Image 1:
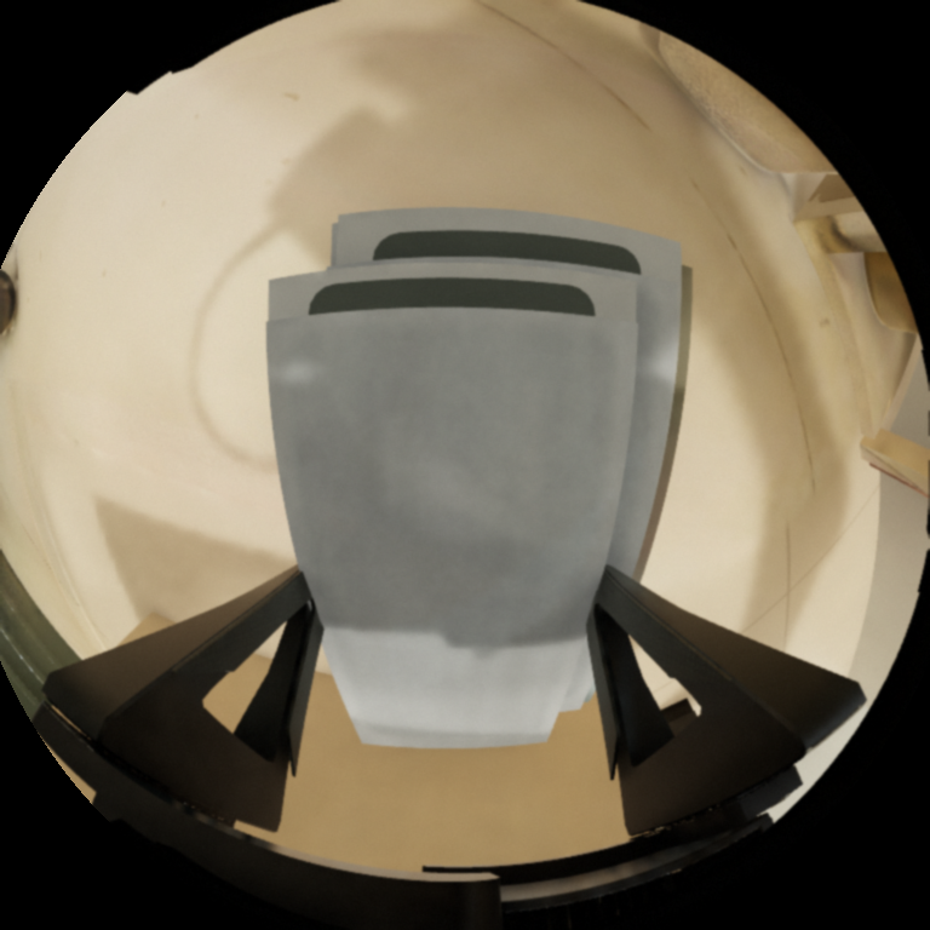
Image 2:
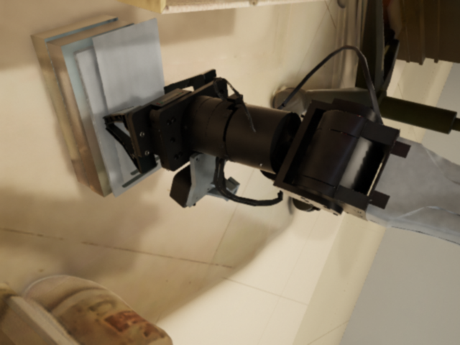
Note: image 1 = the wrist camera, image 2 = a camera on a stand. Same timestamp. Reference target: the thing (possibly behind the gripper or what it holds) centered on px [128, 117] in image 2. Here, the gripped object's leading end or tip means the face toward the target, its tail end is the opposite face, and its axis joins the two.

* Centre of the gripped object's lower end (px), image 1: (452, 614)
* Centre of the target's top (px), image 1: (503, 574)
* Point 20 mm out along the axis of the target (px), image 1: (512, 626)
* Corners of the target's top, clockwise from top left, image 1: (324, 238), (680, 257), (581, 710), (392, 719)
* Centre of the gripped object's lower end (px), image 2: (138, 105)
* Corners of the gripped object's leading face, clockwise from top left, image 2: (92, 37), (155, 17), (172, 152), (124, 183)
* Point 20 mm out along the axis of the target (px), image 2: (140, 121)
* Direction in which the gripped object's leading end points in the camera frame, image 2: [-0.79, -0.36, 0.50]
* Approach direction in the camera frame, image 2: [-0.79, -0.32, 0.52]
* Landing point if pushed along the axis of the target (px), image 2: (136, 104)
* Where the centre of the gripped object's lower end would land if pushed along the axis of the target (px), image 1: (452, 602)
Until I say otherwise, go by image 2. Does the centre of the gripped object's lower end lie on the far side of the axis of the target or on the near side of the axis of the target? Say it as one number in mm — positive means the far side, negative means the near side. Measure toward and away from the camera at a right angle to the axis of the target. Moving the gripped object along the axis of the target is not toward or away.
5
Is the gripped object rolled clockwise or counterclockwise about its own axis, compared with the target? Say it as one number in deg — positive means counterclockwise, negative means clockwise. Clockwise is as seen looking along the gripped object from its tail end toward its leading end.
-1
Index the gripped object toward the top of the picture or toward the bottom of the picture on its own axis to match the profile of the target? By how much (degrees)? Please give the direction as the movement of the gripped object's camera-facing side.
Down, 1°
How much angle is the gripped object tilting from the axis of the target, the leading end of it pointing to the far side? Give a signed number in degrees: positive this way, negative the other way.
-1
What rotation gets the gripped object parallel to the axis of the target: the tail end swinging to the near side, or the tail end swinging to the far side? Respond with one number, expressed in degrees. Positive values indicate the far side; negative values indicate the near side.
-1
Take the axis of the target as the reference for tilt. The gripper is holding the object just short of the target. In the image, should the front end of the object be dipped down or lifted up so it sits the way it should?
down
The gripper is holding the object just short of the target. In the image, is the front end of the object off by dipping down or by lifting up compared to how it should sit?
up
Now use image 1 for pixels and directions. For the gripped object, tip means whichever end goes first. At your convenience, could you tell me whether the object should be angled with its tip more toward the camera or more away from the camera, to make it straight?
Toward
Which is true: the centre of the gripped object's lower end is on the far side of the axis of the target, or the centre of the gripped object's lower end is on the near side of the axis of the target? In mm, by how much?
Far side, 9 mm
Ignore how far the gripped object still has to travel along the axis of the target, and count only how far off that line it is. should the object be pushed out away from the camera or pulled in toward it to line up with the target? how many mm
pulled in toward the camera, 9 mm
